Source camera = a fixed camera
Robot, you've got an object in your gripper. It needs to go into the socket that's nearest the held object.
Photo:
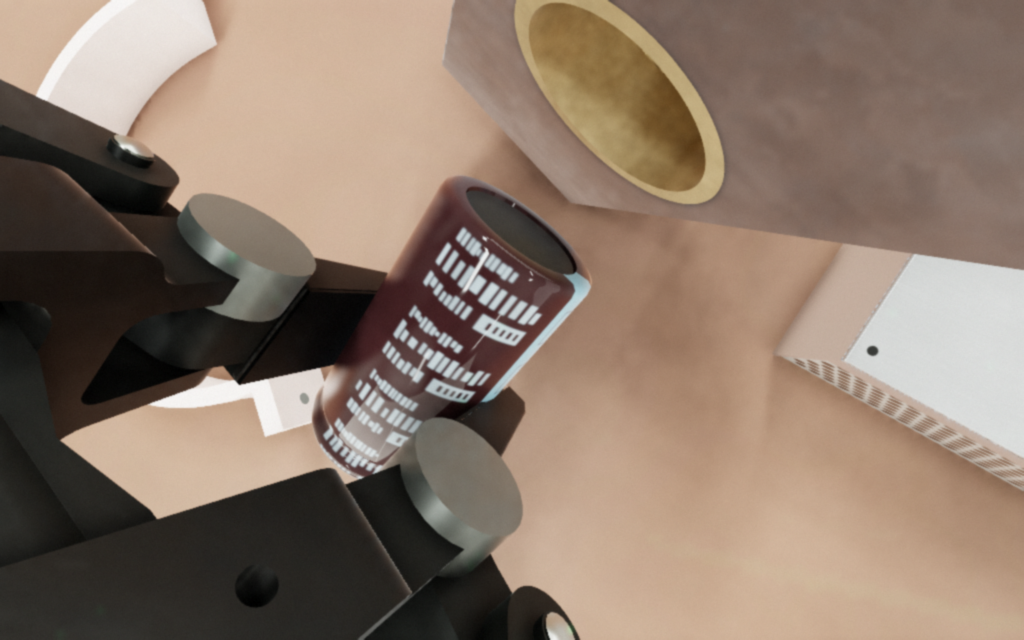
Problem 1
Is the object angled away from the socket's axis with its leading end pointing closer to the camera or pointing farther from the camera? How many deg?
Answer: 20° closer
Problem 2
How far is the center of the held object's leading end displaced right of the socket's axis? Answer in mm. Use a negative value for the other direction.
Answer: 2.4
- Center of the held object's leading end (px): [524, 228]
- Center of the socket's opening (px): [611, 110]
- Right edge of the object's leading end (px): [594, 282]
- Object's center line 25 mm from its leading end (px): [454, 324]
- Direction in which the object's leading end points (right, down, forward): [0.57, -0.70, -0.44]
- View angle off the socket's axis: 68°
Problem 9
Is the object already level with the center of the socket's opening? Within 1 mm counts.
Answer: No
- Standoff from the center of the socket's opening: 24.4 mm
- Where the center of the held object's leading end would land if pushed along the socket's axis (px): [619, 122]
